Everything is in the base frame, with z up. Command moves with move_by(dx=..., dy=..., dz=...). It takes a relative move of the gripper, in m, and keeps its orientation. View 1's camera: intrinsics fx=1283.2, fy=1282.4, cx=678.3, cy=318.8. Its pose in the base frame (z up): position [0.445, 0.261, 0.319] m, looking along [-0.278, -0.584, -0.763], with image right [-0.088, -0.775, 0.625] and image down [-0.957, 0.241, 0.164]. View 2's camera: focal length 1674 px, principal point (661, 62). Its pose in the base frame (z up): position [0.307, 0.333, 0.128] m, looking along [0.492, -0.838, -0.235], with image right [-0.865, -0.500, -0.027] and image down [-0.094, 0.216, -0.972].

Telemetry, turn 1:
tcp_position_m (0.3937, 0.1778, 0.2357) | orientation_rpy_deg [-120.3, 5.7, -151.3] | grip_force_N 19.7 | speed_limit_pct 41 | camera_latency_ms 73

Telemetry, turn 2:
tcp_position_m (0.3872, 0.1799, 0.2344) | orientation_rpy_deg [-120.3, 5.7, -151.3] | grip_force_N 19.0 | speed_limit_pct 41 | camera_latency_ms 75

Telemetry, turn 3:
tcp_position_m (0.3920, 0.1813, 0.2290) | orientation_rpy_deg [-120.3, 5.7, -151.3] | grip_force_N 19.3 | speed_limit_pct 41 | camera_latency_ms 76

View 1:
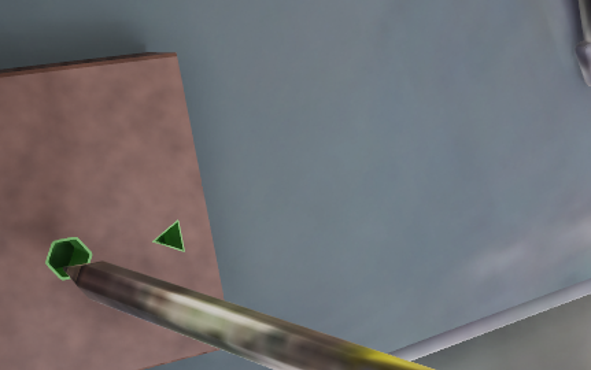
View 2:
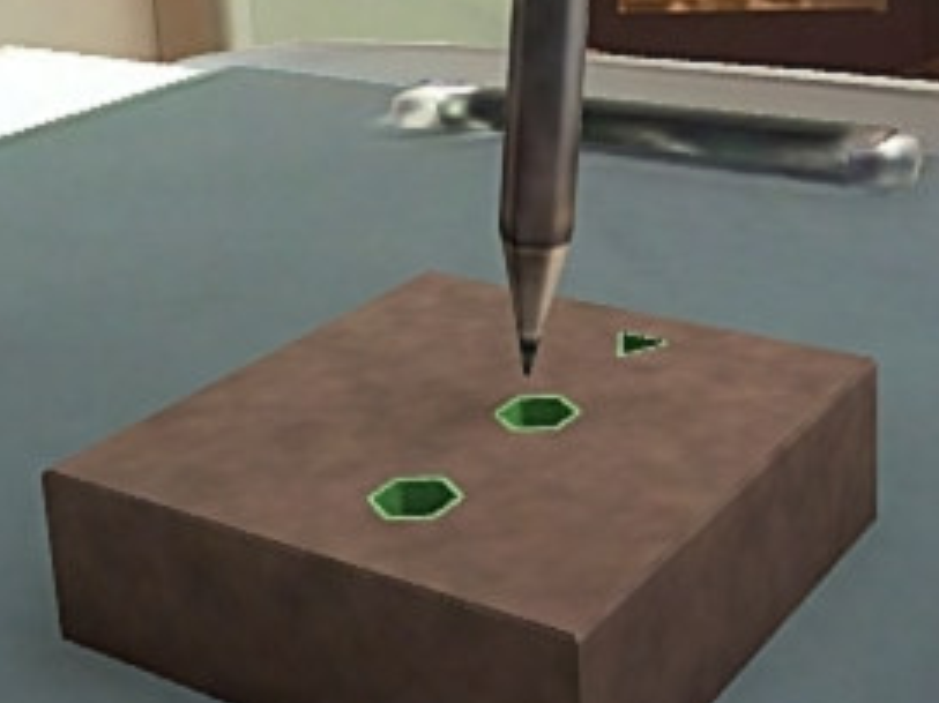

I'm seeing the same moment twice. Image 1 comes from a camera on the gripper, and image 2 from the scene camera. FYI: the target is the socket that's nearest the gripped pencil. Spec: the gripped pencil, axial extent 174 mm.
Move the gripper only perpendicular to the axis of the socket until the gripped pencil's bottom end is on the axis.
move_by(dx=0.0007, dy=-0.0024, dz=0.0000)

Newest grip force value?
19.3 N

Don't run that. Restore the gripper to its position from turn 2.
move_by(dx=-0.0048, dy=-0.0014, dz=0.0054)
